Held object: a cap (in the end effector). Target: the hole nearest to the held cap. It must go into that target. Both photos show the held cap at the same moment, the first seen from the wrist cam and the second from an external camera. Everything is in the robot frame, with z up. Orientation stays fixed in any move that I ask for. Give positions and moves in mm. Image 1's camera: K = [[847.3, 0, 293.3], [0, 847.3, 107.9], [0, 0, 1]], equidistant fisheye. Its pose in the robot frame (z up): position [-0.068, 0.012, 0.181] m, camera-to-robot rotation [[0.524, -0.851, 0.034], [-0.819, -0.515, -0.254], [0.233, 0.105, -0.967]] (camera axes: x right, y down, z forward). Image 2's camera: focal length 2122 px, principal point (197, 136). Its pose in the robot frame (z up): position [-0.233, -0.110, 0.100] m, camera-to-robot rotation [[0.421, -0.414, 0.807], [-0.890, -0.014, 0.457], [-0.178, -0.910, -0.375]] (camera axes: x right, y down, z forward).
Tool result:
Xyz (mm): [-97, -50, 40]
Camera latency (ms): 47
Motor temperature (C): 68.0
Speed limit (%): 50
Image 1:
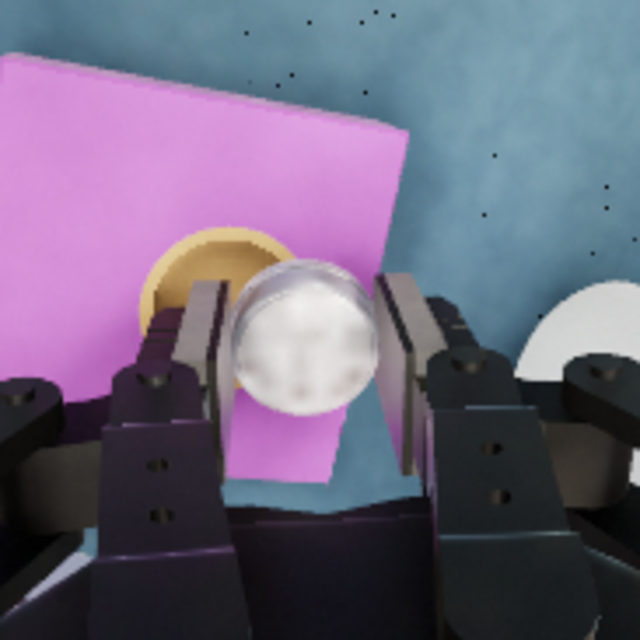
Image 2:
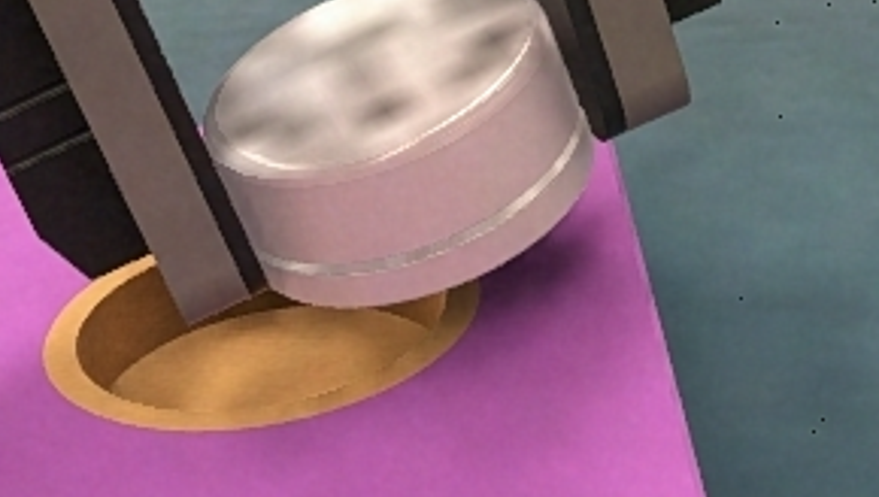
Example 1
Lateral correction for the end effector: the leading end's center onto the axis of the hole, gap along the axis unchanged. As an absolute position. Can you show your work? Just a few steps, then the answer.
Now at [-97, -50, 40]
Move by [-6, 12, 0]
x: -97 - 6 = -103
y: -50 + 12 = -38
z: 40 + 0 = 40
So: [-103, -38, 40]
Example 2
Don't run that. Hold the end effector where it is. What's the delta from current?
[0, 0, 0]
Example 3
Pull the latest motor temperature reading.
68.0 C
